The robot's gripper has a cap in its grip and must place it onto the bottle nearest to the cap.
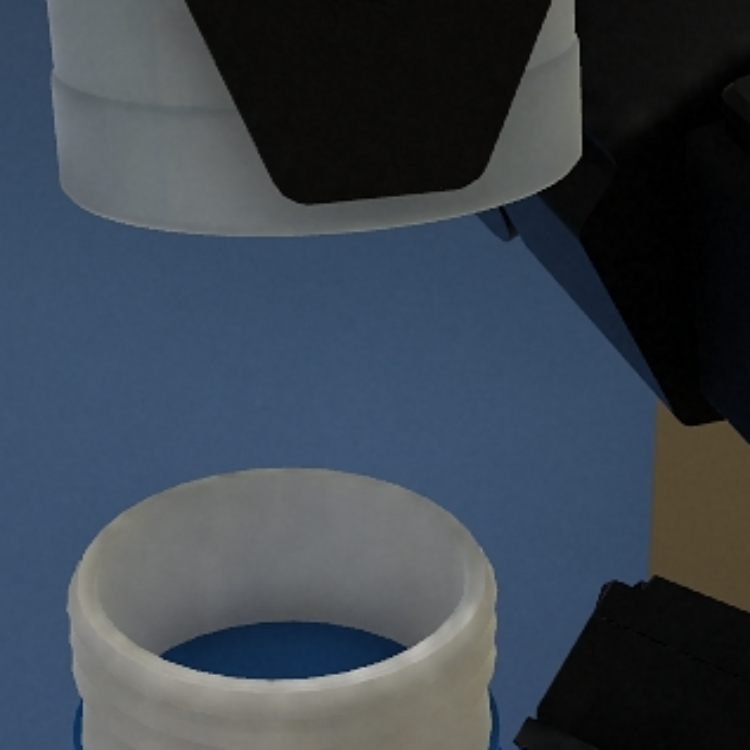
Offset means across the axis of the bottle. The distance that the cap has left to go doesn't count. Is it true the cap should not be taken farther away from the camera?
Yes

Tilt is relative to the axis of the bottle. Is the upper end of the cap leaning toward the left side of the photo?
Yes

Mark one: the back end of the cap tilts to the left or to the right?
left

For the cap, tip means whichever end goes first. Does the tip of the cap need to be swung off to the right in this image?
No.

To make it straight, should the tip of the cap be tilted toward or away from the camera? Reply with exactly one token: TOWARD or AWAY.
AWAY

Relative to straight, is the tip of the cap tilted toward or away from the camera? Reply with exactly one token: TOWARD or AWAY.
TOWARD

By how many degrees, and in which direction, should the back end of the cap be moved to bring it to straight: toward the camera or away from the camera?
10°, toward the camera

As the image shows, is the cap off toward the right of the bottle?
Yes
